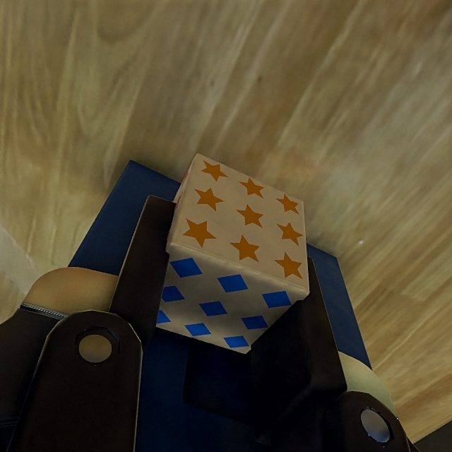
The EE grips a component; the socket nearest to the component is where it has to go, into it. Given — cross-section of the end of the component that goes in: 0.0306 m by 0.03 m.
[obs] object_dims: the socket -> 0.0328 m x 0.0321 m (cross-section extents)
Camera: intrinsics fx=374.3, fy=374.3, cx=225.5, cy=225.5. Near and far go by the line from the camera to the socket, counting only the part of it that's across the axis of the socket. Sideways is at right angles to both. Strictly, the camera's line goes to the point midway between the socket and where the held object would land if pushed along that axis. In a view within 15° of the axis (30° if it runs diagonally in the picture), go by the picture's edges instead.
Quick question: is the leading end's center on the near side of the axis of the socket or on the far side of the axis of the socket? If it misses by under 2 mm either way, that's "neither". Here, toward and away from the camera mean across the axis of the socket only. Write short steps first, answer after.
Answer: Leading end at (198, 290), socket at (244, 364)
Gap along the axis ≈ 8.9 mm
Pushed straight in, it lands at (184, 309)
Its miss has a component of 1.3 px to the far side
Scale that way ≈ 2.66 px/mm
Offset = 1.3 / 2.66 = 0.5 mm
Answer: neither
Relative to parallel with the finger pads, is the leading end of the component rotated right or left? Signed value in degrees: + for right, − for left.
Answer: -2
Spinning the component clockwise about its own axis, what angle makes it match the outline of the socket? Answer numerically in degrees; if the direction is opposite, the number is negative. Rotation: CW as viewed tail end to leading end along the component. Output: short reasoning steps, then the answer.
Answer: Across its leading end, its midline runs from (145, 271) to (247, 307)
Matched to the socket, that would run from (145, 270) to (247, 308)
So it's rolled about 1° counterclockwise
Answer: 1
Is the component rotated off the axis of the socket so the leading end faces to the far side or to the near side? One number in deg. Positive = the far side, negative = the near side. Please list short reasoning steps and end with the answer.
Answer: If it were straight, the component would be seen about 48° from end-on
It's seen about 39° from end-on
Its tail end leans 48 - 39 = 9° to the near side, so its leading end points to the far side
Answer: 9
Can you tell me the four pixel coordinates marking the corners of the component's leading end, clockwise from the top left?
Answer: (158, 231), (249, 267), (244, 357), (129, 320)
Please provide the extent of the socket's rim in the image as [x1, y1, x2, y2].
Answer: [181, 299, 301, 441]
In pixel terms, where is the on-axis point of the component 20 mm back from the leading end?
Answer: (230, 246)
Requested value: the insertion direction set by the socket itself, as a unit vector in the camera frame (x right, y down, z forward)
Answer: [-0.47, 0.71, 0.52]
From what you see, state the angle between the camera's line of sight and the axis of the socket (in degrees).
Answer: 45
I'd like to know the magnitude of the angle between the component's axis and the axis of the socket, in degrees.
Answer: 9
